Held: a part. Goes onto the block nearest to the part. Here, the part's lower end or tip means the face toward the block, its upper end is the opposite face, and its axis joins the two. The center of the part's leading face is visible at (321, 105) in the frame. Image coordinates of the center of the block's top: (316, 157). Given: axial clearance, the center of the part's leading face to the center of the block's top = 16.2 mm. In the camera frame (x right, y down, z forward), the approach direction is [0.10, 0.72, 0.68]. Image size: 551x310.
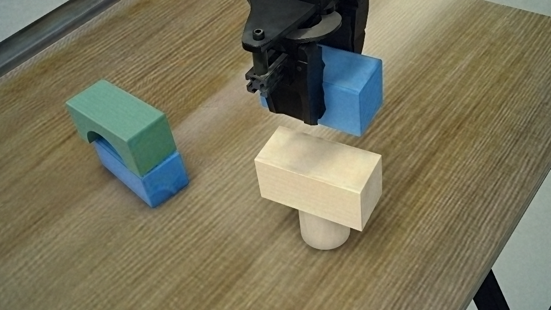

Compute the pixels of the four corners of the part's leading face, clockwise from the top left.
(286, 76), (385, 104), (360, 138), (259, 106)
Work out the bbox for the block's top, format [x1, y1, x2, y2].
[251, 124, 383, 193]
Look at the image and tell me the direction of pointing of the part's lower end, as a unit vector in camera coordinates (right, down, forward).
[0.11, 0.71, 0.69]
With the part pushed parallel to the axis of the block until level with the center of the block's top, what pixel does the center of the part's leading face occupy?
(322, 128)
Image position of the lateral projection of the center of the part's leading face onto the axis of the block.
(315, 133)
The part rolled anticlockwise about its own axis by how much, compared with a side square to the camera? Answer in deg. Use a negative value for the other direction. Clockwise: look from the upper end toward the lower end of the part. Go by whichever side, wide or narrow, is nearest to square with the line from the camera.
-32
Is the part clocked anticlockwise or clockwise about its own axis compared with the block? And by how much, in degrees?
clockwise, 3°
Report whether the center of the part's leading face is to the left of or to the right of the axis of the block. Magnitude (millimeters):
right, 4.2 mm
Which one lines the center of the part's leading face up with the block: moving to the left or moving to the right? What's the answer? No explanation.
left
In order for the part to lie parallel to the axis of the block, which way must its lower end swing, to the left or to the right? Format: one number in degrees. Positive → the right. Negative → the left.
-1
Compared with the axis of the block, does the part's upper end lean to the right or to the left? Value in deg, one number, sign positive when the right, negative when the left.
-1
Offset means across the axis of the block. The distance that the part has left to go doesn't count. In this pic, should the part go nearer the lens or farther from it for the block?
Nearer
